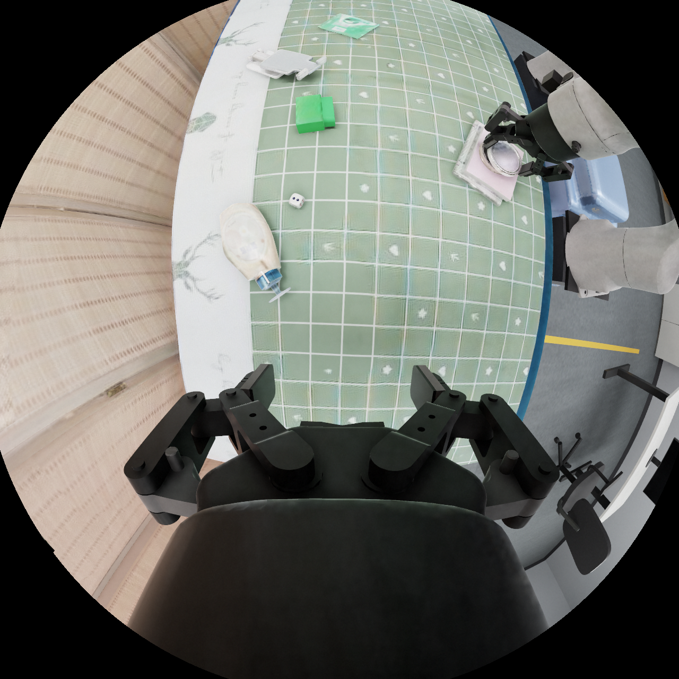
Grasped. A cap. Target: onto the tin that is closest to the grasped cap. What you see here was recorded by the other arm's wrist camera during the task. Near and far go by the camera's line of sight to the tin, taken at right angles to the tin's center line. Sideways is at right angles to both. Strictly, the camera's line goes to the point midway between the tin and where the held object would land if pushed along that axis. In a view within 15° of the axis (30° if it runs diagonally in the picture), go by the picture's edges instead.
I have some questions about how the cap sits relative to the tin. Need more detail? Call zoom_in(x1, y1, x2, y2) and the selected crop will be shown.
zoom_in(450, 120, 550, 220)
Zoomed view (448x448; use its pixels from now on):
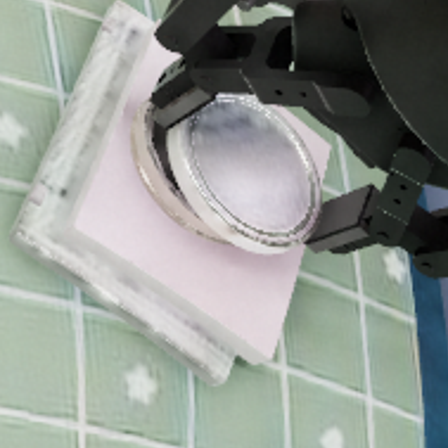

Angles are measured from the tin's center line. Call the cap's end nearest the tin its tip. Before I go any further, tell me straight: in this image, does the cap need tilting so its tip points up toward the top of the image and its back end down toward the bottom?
No

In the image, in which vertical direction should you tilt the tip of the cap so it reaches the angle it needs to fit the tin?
Down
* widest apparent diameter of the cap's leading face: 182 px
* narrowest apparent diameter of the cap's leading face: 116 px

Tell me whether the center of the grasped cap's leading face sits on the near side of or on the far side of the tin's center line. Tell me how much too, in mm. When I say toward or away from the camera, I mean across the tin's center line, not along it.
far side, 3.6 mm

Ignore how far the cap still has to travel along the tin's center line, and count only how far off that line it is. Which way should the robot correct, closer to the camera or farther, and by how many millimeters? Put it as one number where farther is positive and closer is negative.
-3.6 mm
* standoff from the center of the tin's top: 4.3 mm

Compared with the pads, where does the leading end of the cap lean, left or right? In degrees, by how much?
0°
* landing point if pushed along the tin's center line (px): (235,175)

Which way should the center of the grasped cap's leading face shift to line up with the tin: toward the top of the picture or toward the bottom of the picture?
up

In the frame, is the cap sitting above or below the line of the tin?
Below
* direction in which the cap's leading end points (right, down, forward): [0.04, -0.33, 0.94]
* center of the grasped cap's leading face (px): (241,172)
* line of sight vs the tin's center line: 45°
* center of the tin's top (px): (215,159)

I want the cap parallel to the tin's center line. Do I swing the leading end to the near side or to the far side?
near side
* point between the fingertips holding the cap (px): (243,168)
